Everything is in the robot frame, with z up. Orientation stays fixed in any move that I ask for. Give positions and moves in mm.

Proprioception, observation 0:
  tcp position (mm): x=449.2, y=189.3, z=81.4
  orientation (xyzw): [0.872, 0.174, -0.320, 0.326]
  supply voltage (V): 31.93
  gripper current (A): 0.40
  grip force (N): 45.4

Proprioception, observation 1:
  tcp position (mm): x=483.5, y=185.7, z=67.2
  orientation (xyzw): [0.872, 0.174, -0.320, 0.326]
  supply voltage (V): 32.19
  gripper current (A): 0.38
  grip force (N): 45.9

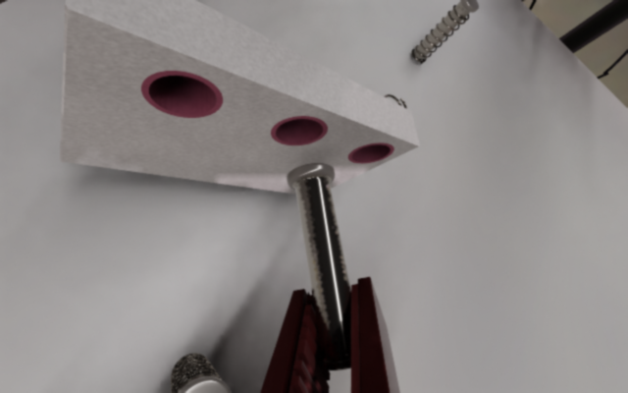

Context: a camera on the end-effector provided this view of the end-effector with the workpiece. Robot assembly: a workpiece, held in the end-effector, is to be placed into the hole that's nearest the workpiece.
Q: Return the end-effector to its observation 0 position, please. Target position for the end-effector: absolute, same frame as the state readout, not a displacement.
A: x=449.2, y=189.3, z=81.4
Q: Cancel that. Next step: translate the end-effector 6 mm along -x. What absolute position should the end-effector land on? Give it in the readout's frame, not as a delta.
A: x=477.5, y=185.7, z=67.2
